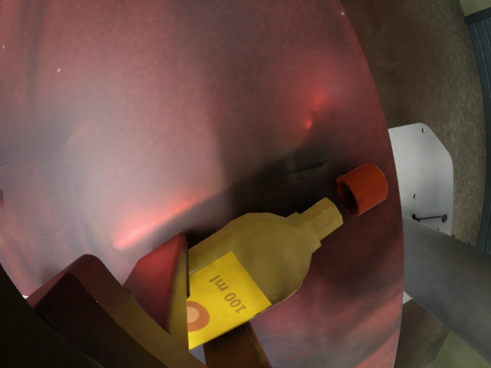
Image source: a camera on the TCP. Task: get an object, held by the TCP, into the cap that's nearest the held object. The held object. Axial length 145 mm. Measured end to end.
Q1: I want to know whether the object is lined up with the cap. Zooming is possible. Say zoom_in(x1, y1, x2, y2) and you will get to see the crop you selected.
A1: zoom_in(230, 160, 390, 320)
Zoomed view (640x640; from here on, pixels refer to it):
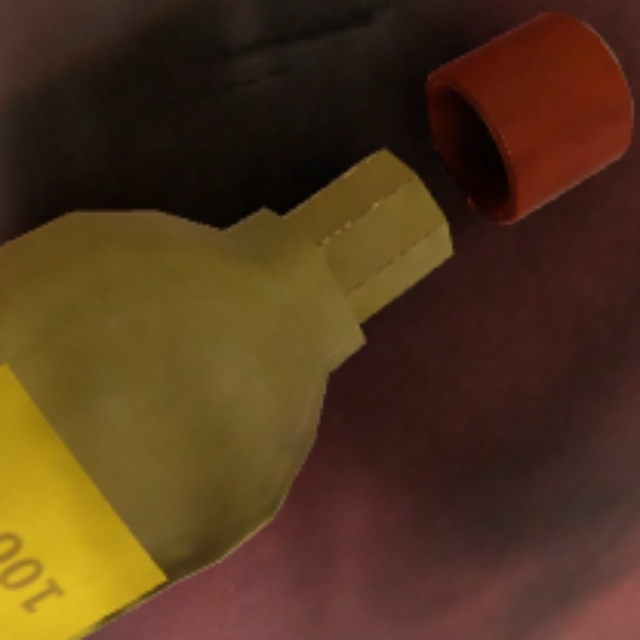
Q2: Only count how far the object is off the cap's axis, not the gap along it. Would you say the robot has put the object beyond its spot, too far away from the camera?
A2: Yes
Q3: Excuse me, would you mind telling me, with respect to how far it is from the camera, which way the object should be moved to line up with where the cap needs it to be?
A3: Nearer the camera
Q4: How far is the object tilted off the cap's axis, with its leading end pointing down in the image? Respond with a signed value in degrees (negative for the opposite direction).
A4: -8
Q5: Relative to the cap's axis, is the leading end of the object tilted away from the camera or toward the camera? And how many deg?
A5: away, 1°
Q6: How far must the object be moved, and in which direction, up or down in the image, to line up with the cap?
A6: 2.3 mm up
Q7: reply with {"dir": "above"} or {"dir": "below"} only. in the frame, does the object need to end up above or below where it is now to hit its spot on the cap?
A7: {"dir": "above"}
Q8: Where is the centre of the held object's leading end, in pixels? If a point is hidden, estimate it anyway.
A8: (411, 203)
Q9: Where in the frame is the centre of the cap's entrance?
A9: (467, 150)
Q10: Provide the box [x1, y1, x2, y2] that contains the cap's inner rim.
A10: [427, 84, 509, 215]
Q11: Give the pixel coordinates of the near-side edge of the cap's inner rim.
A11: (492, 135)
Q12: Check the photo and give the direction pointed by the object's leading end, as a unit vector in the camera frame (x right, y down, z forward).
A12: [0.84, -0.54, 0.08]
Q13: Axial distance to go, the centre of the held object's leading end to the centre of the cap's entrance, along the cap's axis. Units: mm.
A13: 8.7 mm
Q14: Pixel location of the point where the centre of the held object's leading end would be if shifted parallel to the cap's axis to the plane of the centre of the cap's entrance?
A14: (471, 170)
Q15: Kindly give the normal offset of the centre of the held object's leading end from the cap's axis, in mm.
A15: 2.9 mm
